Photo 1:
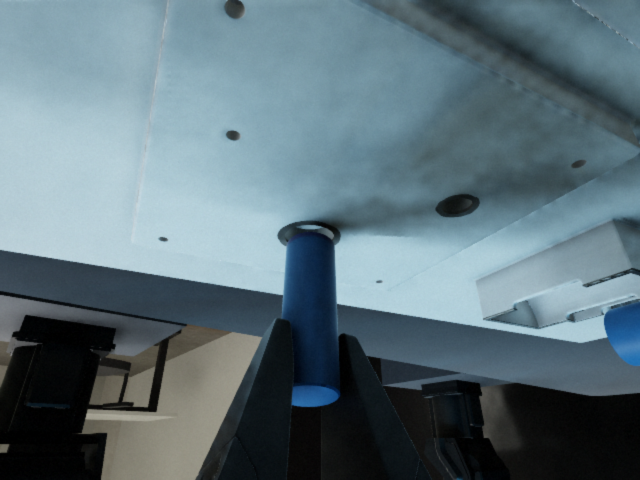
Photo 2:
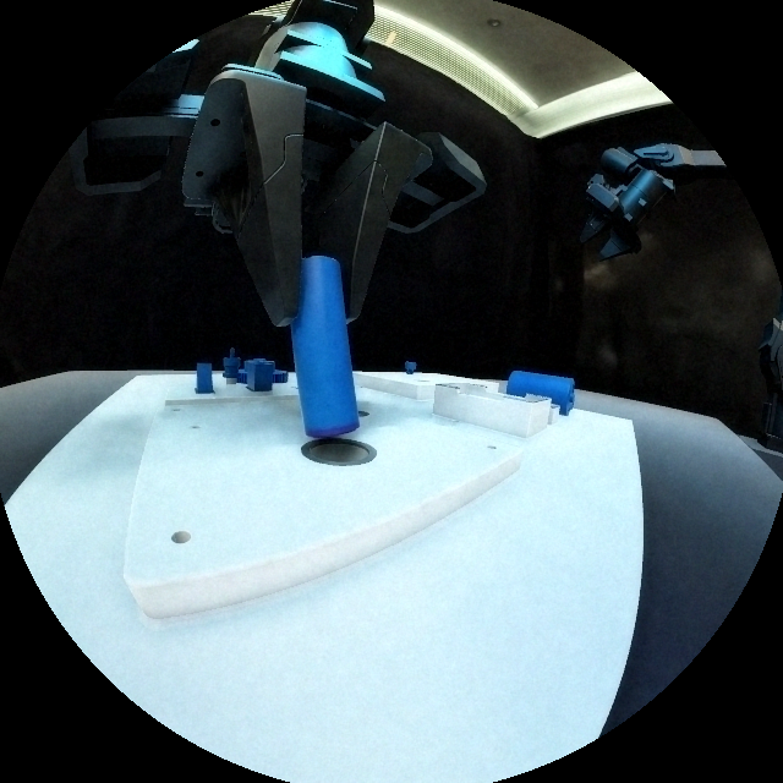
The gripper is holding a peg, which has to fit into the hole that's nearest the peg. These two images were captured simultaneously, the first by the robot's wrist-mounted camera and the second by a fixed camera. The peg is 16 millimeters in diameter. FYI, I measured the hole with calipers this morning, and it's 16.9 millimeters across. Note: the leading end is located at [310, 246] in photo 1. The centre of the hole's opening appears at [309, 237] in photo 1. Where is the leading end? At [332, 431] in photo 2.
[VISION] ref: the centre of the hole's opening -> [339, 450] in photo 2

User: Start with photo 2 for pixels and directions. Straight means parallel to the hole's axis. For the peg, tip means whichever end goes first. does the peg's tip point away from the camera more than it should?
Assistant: no
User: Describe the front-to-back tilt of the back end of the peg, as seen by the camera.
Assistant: Leaning away from the camera
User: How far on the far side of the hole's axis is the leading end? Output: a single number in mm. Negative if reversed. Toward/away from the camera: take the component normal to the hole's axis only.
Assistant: 1.9
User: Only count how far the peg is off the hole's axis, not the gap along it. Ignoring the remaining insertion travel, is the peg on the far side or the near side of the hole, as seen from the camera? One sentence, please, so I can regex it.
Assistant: It is on the far side.
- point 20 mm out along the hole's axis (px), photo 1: [308, 292]
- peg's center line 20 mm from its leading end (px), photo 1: [309, 297]
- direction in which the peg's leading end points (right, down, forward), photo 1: [0.00, -0.75, 0.66]
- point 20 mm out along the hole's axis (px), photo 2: [342, 380]
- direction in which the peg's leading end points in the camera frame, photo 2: [0.13, 0.99, 0.05]
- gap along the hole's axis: 5.1 mm
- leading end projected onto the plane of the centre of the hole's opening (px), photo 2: [332, 447]
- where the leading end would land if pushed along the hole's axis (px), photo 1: [310, 233]
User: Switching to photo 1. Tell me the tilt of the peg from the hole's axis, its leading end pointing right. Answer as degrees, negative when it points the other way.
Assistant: 0
